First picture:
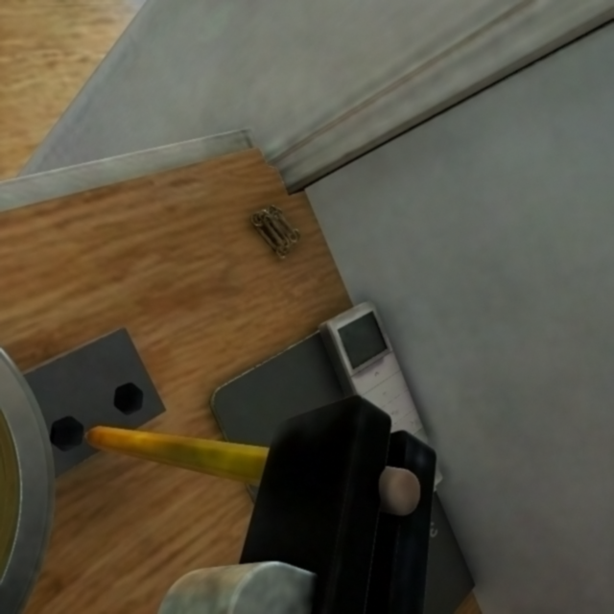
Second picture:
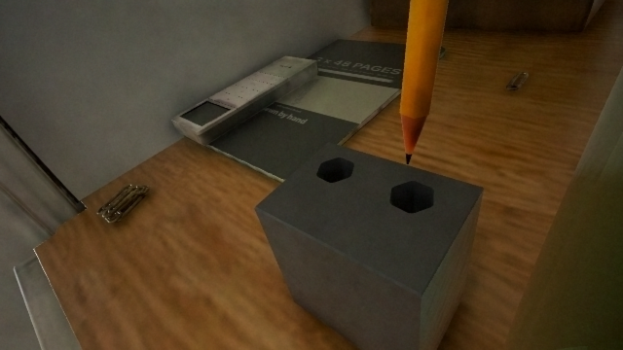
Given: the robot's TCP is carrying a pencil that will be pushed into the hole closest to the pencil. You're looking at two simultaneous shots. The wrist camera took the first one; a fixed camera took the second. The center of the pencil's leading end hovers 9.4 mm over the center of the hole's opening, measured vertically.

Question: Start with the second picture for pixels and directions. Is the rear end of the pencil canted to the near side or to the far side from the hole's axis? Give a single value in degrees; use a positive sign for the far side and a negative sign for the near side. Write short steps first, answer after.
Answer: If it were straight, the pencil would be seen about 51° from end-on
It's seen about 51° from end-on
Its rear end leans 51 - 51 = 0°
=> 0
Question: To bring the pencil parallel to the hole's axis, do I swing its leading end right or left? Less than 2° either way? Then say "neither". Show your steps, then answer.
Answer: Leading end at (407, 164)
30 mm back along its center line: (421, 56)
If it were straight, that would be at (407, 56)
The difference has a component of 13.8 px right
At about 4.88 px/mm, that's 13.8 / 4.88 = 2.8 mm
Its rear end leans asin(2.8 / 30) = 5° that way, so its leading end points left
=> Right
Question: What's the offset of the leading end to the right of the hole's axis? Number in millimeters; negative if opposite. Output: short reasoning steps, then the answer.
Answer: Leading end at (407, 164), hole at (411, 196)
Gap along the axis ≈ 9.4 mm
Pushed straight in, it lands at (407, 189)
Its miss has a component of 4.2 px left
Scale that way ≈ 3.61 px/mm
Offset = 4.2 / 3.61 = 1.2 mm
=> -1.2
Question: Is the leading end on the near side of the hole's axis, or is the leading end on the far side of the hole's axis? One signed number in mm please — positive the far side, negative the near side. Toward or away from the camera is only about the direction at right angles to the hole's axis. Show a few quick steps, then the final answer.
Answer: The second picture: leading end at (407, 164), hole at (411, 196)
The first picture: leading end at (84, 434), hole at (67, 433)
Let g be the gap along the axis, d the offset away from the second picture's camera, and s the offset to the right in the second picture
s ≈ -1.2 mm
In the second picture it looks 8.8 mm out along the axis: 0.72 g + 0.7 d + 0.01 s = 8.8
In the first picture it looks 0.9 mm across the axis (down is positive): 0.61 d + 0.79 s = 0.9
Solving: g = 9.3 mm, d = 3.0 mm
=> 3.0
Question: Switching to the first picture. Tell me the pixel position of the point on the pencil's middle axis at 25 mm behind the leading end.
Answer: (104, 438)
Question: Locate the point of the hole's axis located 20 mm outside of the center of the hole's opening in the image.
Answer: (85, 432)
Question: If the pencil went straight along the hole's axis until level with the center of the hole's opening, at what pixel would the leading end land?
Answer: (75, 435)
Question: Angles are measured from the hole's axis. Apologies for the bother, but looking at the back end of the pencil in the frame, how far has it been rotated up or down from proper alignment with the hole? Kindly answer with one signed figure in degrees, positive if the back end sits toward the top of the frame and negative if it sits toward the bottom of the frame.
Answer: -4°
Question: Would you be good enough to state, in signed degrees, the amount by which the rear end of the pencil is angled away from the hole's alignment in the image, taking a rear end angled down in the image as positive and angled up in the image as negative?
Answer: +4°
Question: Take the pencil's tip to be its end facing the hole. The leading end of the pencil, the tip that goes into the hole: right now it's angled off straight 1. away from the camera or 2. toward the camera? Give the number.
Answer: 1
